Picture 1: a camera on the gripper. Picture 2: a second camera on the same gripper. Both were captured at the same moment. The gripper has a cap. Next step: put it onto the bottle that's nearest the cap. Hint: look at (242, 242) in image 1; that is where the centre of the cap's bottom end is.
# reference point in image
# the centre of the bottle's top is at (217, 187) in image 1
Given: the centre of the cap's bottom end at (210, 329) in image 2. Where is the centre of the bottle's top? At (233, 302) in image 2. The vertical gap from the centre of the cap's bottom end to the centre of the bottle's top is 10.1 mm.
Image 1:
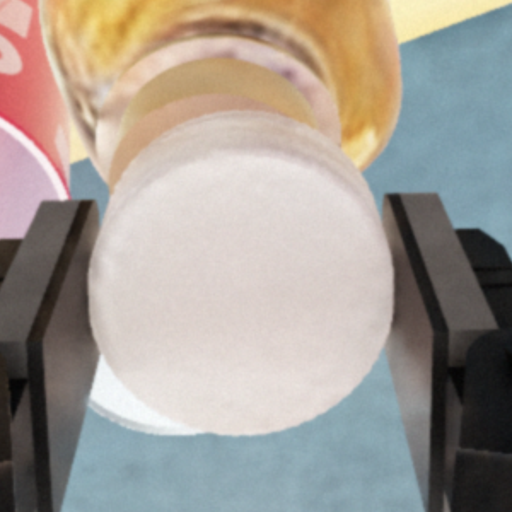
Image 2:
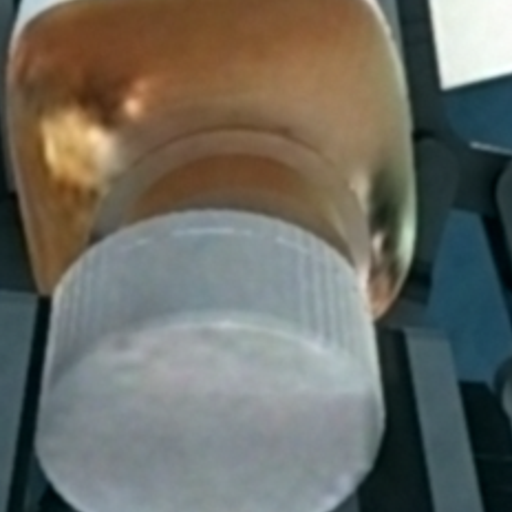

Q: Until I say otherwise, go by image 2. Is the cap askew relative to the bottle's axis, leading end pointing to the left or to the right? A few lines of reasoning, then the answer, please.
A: Leading end at (210, 329)
10 mm back along its center line: (210, 395)
If it were straight, that would be at (216, 375)
The difference has a component of 8.0 px to the left
At about 8.87 px/mm, that's 8.0 / 8.87 = 0.9 mm
Its tail end leans asin(0.9 / 10) = 5° that way, so its leading end points to the right
Answer: Right
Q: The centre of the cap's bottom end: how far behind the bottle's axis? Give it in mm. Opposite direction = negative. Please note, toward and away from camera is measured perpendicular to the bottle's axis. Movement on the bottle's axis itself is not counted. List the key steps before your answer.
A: Image 2: leading end at (210, 329), bottle at (233, 302)
Image 1: leading end at (242, 242), bottle at (217, 187)
Let g be the gap along the axis, d the offset away from image 2's camera, and s the offset to the right in image 2
s ≈ -3.2 mm
In image 2 it looks 2.8 mm out along the axis: 0.5 g + 0.87 d + 0.01 s = 2.8
In image 1 it looks 7.3 mm out along the axis: 0.62 g - 0.74 d + 0.26 s = 7.3
Solving: g = 10.1 mm, d = -2.5 mm
Answer: -2.5
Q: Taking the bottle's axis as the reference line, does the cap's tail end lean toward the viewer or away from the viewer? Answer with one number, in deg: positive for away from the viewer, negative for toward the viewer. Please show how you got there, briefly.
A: If it were straight, the cap would be seen about 31° from end-on
It's seen about 47° from end-on
Its tail end leans 47 - 31 = 16° away from the viewer, so its leading end points toward the viewer
Answer: 16
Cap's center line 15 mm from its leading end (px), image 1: (241, 293)
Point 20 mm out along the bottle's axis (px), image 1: (211, 283)
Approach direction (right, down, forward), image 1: [-0.01, -0.46, 0.89]
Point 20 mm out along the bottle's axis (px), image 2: (246, 390)
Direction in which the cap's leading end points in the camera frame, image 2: [-0.07, -0.57, 0.82]
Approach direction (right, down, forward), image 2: [-0.15, -0.33, 0.93]
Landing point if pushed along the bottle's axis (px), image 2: (206, 287)
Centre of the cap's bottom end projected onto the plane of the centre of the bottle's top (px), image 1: (243, 196)
